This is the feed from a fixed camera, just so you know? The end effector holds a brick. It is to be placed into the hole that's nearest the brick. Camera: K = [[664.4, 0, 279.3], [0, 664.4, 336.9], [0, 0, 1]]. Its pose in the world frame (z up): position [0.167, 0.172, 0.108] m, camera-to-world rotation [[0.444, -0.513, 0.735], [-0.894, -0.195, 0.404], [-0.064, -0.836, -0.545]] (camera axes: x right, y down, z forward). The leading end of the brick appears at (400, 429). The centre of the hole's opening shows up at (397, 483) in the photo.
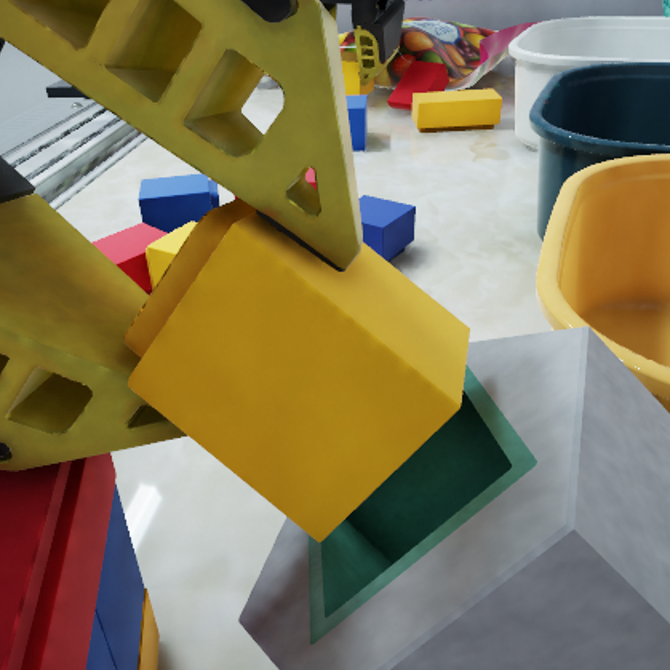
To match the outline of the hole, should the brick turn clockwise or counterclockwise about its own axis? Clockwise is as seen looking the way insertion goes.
counterclockwise
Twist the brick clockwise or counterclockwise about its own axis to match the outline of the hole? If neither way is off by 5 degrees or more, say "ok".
counterclockwise
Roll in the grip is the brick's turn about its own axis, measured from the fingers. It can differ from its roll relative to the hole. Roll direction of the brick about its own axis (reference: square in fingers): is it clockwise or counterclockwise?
clockwise
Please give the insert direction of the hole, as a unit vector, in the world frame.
[0.10, -0.70, -0.71]
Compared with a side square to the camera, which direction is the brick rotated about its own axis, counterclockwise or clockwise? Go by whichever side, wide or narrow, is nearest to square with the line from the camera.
clockwise
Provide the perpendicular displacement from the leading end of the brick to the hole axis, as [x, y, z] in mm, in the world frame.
[-2.9, 4.5, -4.8]
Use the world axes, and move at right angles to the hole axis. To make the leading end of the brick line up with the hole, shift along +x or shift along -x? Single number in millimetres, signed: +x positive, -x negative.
-2.9
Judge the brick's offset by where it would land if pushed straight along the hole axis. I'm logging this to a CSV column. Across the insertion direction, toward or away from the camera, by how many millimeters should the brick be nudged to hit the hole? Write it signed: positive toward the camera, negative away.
-2.4
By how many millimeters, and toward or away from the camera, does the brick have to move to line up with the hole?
2.4 mm away from the camera.
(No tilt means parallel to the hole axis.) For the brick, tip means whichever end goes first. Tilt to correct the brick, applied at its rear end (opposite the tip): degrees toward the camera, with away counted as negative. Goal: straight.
12°
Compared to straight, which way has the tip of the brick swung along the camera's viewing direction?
Toward the camera
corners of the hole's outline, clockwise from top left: (318, 495), (454, 375), (513, 466), (324, 619)
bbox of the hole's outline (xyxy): [318, 375, 513, 619]
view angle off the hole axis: 64 degrees
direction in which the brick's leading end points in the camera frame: [0.78, 0.63, -0.02]
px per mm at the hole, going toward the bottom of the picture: 6.0
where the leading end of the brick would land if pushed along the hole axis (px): (430, 458)
